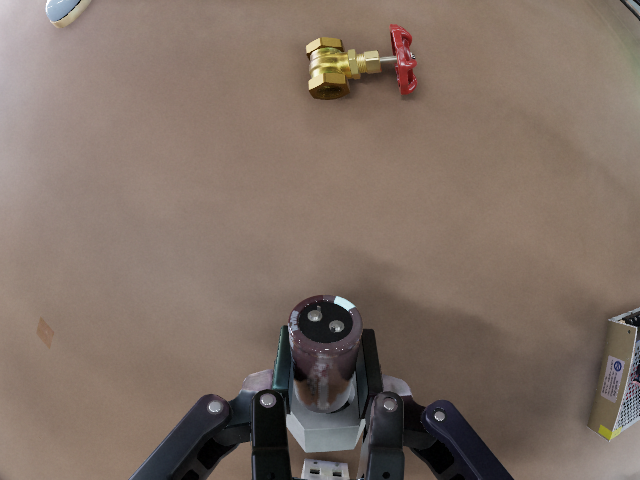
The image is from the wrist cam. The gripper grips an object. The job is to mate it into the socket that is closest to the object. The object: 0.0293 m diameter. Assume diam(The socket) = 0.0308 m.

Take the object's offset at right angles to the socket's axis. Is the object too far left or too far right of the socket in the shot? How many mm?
Left, 2.9 mm
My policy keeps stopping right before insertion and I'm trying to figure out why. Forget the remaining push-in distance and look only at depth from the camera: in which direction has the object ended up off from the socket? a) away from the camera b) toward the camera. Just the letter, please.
b
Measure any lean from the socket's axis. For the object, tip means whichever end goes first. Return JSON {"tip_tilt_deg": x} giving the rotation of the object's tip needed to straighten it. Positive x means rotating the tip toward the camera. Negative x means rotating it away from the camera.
{"tip_tilt_deg": 8}
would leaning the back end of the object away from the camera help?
yes
